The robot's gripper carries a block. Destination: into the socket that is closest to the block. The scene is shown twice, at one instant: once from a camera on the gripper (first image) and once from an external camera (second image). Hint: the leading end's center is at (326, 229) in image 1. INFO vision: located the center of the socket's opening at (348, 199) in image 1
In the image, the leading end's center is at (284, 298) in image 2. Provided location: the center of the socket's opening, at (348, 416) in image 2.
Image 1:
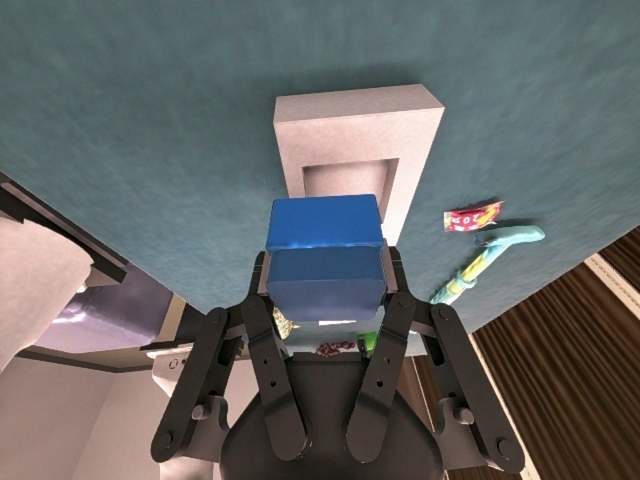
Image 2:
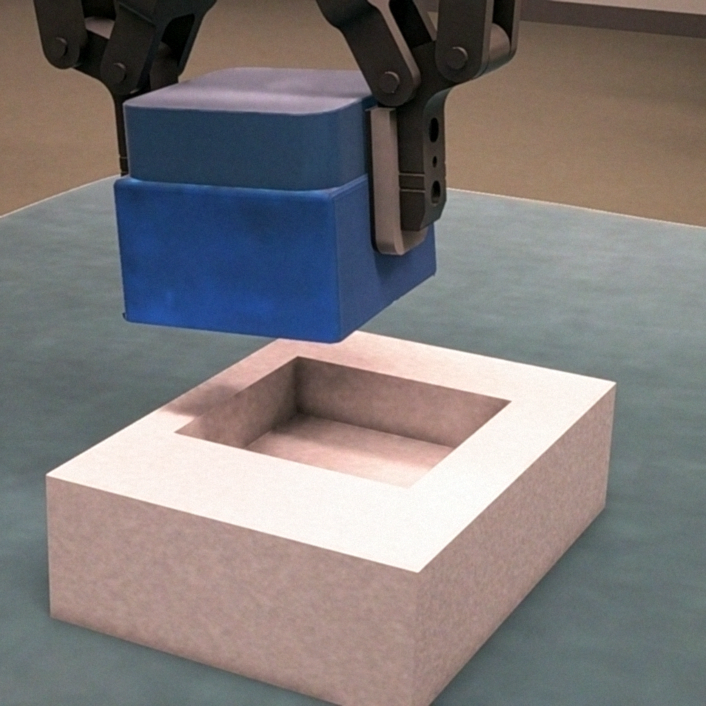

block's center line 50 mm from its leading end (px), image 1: (327, 293)
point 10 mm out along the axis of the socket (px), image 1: (350, 208)
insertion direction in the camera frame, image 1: [-0.07, -0.78, 0.62]
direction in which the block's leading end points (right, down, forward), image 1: [0.01, -0.80, 0.61]
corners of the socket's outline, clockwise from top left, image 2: (172, 432), (298, 355), (512, 400), (408, 489)
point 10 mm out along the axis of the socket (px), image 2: (349, 381)
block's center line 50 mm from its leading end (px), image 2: (273, 114)
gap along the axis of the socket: 30 mm
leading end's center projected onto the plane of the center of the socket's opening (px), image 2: (282, 400)
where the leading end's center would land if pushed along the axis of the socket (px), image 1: (323, 201)

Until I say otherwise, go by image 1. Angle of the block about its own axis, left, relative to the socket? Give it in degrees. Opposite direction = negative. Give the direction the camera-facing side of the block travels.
1

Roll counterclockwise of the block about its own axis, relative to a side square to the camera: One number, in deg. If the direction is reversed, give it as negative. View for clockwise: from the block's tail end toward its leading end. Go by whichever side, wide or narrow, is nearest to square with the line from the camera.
3
